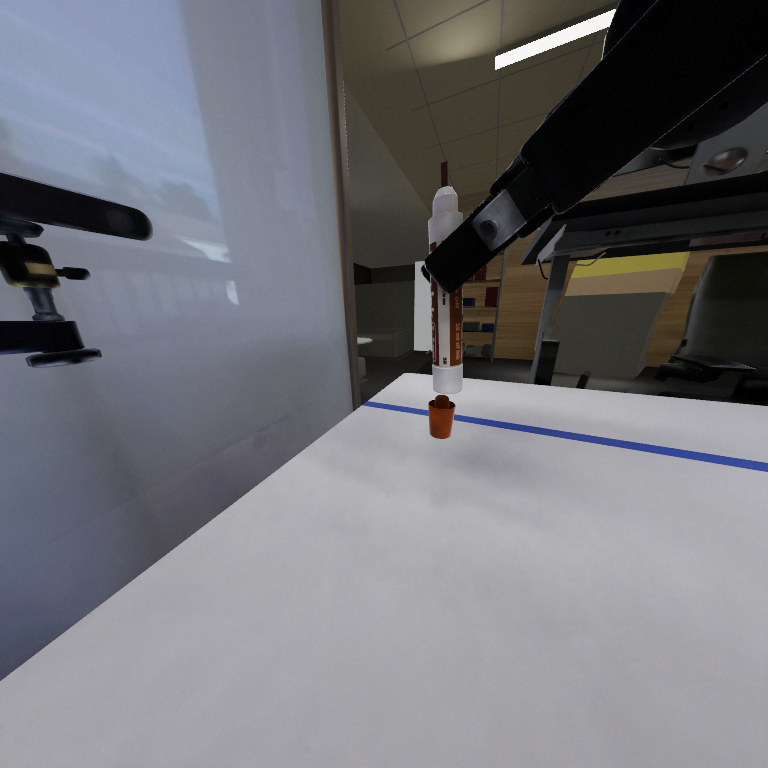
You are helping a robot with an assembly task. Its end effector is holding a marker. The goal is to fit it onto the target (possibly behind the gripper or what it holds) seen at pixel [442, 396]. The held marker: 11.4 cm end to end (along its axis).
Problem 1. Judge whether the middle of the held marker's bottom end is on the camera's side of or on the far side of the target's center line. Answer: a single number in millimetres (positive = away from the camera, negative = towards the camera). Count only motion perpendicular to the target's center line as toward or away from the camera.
-7
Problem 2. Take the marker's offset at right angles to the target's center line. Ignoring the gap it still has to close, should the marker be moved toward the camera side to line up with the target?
No
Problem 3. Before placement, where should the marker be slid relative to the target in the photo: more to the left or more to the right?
It should be slid more to the left.
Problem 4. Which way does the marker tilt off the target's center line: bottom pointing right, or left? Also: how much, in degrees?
Right, 4.3°
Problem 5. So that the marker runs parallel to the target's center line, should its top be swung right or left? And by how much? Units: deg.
Right, 4.3°
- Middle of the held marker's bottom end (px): x=447, y=389
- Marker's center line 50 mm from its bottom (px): x=446, y=305
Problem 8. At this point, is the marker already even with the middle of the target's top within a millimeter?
No
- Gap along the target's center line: 8 mm
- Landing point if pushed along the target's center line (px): x=446, y=400
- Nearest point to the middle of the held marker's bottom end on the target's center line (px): x=442, y=385
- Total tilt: 4.4°
